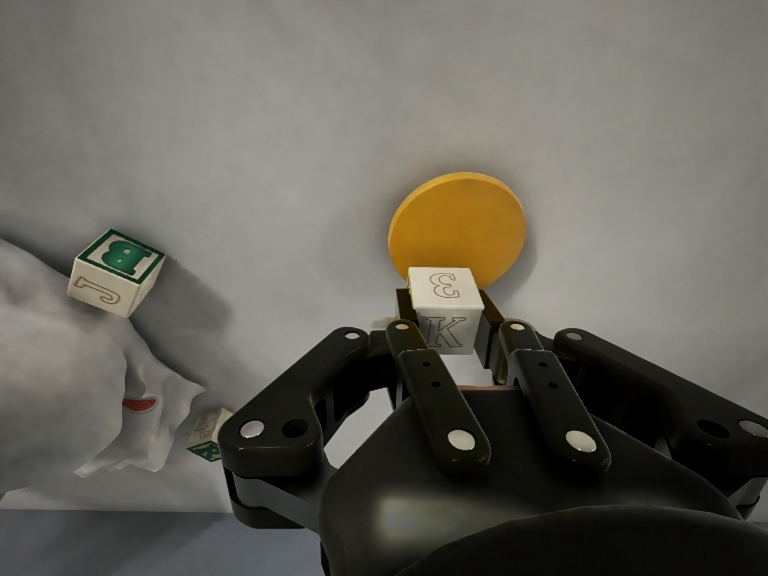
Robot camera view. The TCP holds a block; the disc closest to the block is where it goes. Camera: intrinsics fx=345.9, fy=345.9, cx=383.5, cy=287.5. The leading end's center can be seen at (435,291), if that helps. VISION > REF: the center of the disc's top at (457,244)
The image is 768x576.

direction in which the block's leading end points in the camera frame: [-0.02, -0.60, 0.80]
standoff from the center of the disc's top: 18.2 mm
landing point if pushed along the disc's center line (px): (431,269)
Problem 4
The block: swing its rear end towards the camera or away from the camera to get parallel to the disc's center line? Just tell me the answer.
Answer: away
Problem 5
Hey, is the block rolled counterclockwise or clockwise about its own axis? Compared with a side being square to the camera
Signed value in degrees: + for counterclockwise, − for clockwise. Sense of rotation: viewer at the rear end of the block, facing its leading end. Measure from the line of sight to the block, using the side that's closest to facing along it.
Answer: -17
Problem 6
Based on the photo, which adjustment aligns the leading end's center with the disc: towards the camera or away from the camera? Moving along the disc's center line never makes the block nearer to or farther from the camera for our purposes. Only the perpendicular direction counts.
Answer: towards
